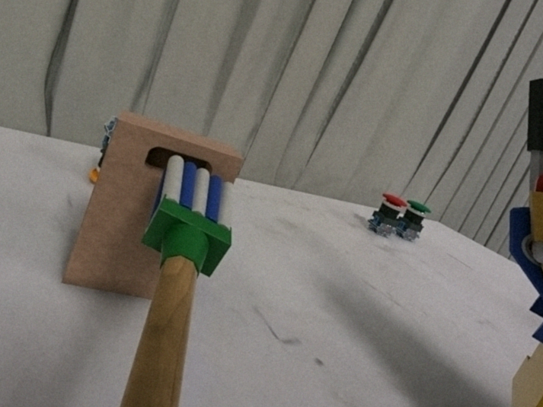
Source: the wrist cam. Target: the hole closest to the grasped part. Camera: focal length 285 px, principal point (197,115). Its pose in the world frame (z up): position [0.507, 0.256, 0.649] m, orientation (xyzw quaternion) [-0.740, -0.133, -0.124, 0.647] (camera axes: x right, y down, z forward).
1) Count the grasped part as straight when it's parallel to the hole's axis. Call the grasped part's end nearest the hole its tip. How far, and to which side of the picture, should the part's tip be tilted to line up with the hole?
16° to the left
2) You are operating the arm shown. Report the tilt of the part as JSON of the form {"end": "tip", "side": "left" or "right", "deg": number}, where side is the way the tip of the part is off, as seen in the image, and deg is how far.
{"end": "tip", "side": "right", "deg": 16}
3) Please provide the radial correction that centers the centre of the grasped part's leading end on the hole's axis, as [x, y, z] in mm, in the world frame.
[-9.1, -2.0, -3.3]
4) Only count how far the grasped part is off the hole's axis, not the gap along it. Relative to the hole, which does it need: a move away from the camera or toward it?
toward
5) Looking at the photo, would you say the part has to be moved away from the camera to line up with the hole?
No
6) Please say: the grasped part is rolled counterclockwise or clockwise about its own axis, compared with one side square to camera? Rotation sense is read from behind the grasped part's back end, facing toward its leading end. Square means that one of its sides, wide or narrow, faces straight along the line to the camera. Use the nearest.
clockwise
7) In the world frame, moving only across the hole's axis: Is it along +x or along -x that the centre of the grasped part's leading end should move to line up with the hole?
-x
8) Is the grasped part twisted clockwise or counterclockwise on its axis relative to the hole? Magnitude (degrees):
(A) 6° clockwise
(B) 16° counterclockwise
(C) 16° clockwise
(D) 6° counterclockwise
A
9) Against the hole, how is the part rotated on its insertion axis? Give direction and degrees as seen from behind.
Clockwise 6°
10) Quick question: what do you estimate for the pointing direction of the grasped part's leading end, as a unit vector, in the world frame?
[0.02, 0.99, 0.16]
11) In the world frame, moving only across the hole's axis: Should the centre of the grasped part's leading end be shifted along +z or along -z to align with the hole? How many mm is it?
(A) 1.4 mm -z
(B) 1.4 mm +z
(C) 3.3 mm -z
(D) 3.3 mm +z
C
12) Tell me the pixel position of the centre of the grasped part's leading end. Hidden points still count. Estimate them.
(199,179)
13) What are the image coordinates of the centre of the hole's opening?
(178,167)
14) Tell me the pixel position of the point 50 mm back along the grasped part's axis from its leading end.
(186,238)
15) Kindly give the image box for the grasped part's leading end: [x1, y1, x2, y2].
[161, 152, 237, 206]
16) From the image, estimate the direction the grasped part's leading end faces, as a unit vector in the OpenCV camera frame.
[0.11, -0.27, 0.96]
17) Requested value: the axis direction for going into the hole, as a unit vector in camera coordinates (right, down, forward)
[-0.16, -0.20, 0.97]
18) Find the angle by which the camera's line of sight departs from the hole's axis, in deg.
23°
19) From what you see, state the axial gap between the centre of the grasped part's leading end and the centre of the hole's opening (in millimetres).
19.5 mm
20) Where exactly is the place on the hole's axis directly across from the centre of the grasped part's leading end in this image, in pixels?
(182,180)
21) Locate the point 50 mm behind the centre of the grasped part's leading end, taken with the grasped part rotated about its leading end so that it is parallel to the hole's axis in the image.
(219,230)
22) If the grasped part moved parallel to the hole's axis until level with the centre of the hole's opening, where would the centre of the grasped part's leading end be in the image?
(194,167)
